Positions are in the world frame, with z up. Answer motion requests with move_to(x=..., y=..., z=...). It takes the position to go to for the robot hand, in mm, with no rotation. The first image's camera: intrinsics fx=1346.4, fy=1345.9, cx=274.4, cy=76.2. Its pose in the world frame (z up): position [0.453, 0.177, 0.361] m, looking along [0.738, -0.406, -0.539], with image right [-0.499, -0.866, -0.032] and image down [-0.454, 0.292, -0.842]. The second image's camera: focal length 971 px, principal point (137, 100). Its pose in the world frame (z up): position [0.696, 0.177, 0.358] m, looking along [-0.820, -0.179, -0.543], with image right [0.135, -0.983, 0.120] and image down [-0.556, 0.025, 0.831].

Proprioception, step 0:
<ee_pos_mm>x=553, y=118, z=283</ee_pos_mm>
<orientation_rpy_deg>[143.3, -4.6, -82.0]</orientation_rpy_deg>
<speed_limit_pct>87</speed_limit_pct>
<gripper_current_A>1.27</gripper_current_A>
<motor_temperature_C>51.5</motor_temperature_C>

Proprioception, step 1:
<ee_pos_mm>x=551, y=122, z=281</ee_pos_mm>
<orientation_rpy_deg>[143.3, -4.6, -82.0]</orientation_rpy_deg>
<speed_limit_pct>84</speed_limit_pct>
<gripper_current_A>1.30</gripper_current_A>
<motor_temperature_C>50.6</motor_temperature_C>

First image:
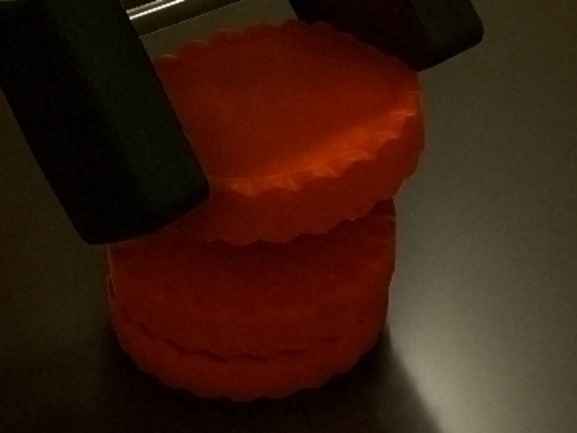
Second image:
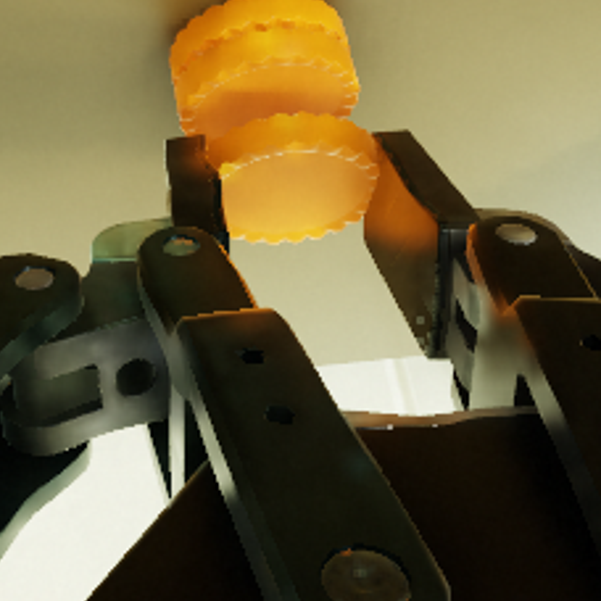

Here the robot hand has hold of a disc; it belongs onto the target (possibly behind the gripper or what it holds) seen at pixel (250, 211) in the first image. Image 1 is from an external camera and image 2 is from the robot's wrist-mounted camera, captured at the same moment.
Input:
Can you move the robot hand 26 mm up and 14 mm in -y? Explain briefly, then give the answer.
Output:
Now at x=551, y=122, z=281
Move by x=0, y=-14, z=26
x: 551 + 0 = 551
y: 122 - 14 = 108
z: 281 + 26 = 307
Final answer: move_to(x=551, y=108, z=307)
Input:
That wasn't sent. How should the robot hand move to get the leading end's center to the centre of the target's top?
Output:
move_to(x=554, y=124, z=271)
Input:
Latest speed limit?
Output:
84%
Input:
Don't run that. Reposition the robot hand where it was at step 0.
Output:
move_to(x=553, y=118, z=283)
